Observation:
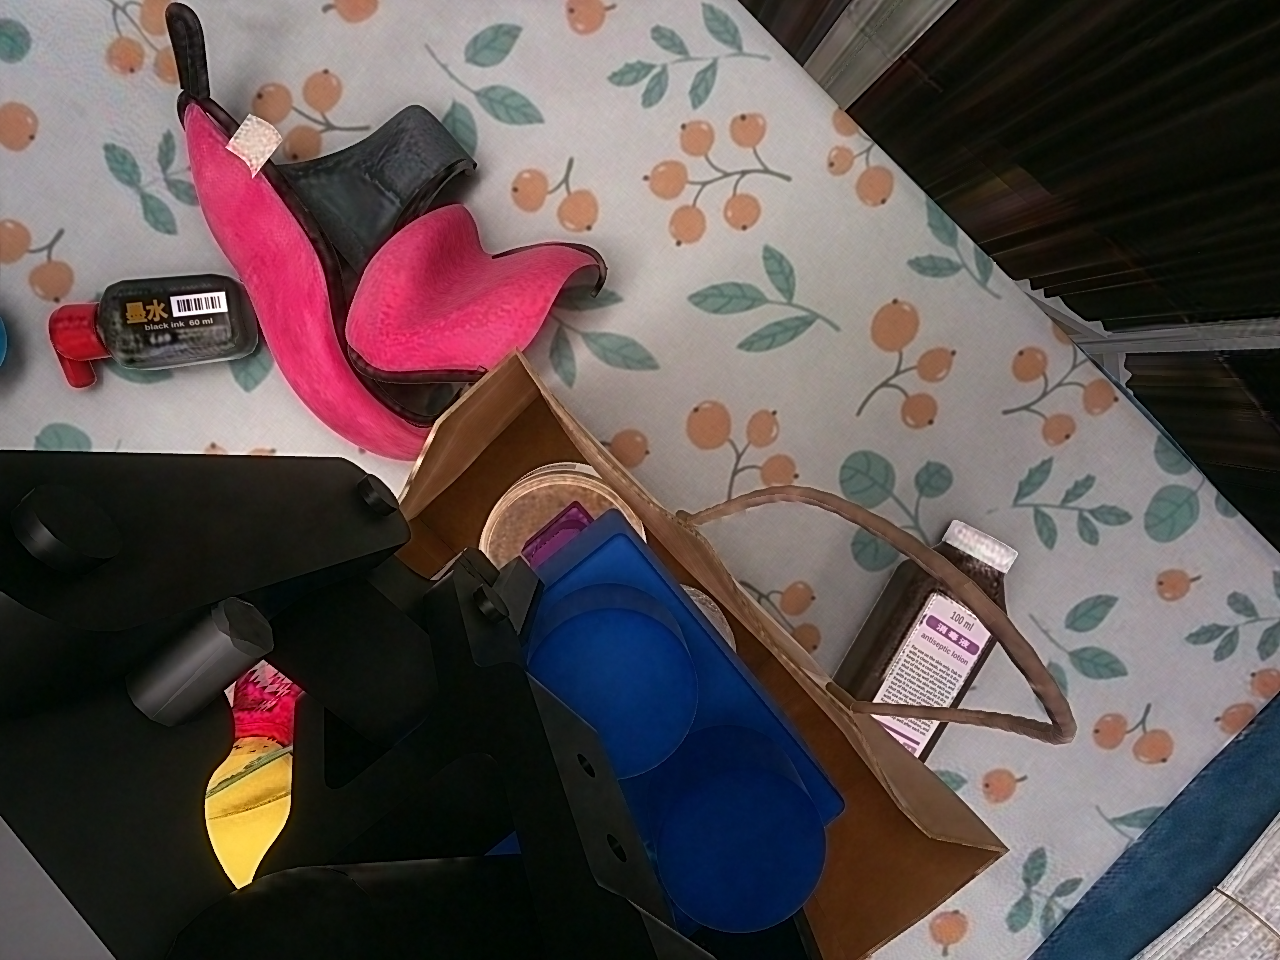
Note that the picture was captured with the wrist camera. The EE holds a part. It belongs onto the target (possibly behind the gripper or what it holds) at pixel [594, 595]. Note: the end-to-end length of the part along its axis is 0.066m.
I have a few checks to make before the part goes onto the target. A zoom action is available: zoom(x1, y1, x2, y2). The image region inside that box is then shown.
zoom(280, 310, 930, 960)
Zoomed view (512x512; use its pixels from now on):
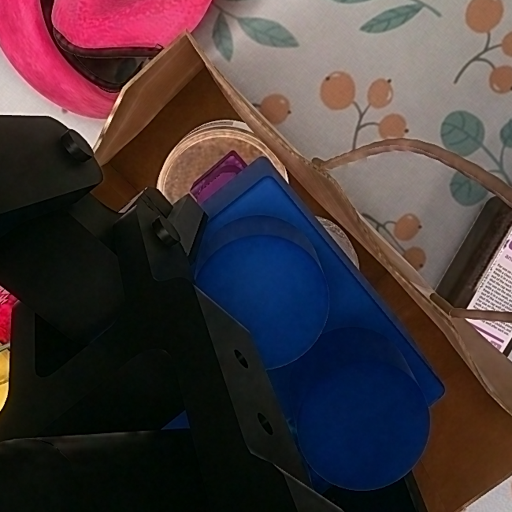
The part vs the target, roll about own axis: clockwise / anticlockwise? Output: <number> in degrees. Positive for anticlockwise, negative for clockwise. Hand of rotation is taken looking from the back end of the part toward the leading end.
-1
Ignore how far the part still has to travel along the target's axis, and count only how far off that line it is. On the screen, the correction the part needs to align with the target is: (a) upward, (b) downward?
(b) downward
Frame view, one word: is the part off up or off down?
up
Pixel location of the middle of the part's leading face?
[245, 316]
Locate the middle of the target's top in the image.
[247, 225]
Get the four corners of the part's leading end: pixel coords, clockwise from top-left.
[77, 303], [263, 152], [407, 329], [229, 474]
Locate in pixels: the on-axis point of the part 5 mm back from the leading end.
[246, 323]
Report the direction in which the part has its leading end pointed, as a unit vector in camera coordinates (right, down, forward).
[-0.07, -0.08, 0.99]
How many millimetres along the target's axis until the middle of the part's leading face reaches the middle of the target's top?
Hard to tell from nearly end-on: probably 133 to 167 mm. A side view would settle it.
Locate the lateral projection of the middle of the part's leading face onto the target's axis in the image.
[244, 371]
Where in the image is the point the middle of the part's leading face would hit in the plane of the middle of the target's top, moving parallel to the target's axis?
[248, 195]
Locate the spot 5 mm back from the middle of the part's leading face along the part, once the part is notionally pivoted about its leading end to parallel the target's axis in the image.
[245, 324]
